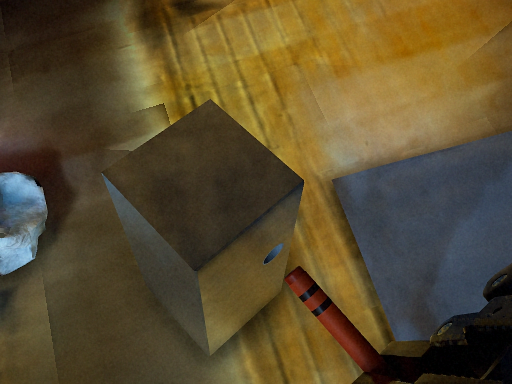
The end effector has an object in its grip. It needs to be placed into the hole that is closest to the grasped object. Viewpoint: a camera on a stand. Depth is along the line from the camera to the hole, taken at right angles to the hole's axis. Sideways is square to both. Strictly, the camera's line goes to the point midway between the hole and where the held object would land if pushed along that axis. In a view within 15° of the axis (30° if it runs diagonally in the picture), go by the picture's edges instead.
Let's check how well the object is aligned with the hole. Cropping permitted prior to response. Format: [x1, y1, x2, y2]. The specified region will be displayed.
[220, 230, 350, 360]
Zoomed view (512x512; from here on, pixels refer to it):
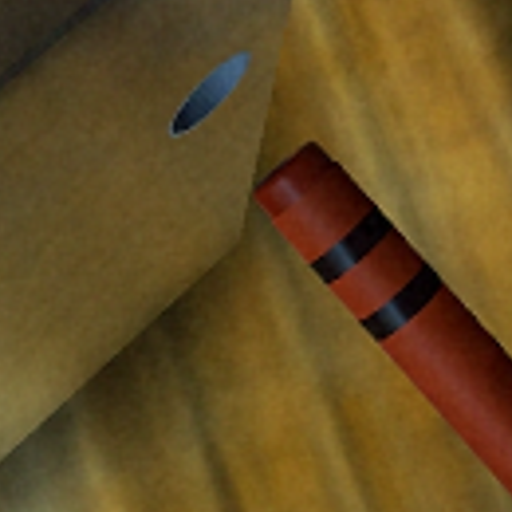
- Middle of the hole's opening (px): (209, 94)
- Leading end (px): (280, 165)
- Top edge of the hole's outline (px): (245, 57)
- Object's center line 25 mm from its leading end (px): (473, 383)
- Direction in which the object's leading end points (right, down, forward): [-0.66, -0.74, 0.11]
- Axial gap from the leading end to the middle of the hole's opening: 9.1 mm
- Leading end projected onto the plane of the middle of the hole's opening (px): (208, 95)
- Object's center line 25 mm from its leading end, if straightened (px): (493, 370)
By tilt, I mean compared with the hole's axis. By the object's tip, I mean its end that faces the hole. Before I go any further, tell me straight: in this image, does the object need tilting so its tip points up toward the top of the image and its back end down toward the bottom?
No
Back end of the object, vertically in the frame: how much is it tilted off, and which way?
4.7°, down
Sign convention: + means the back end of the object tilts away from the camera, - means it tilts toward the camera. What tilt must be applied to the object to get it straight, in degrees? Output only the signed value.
-14.8
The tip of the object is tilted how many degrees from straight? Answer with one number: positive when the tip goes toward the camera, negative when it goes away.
+14.8°
